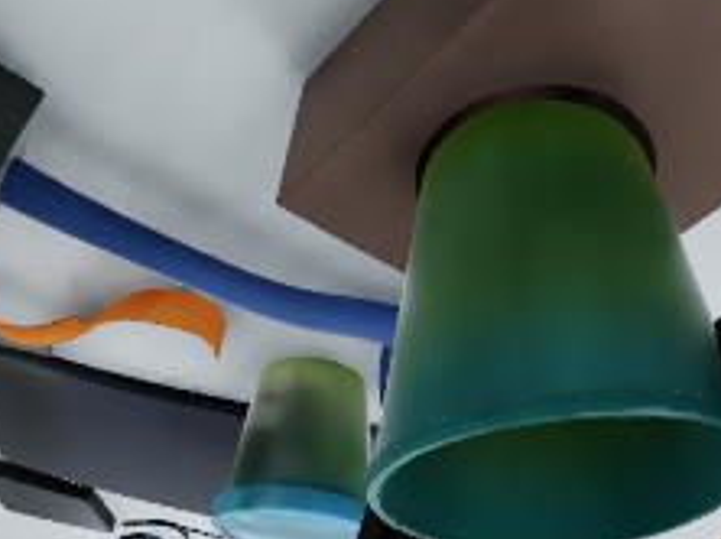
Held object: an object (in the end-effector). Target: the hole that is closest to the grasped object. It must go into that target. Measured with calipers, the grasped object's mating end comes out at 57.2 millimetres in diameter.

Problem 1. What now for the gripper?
Shift the object 2.8 mm away from the viewer. Then guide it straight in.
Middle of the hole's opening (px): (537, 182)
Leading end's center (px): (535, 183)
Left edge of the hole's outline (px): (417, 199)
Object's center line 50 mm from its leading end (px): (556, 369)
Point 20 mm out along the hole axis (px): (546, 246)
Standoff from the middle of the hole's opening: 3.2 mm
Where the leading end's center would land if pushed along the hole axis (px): (534, 174)
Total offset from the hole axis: 2.9 mm
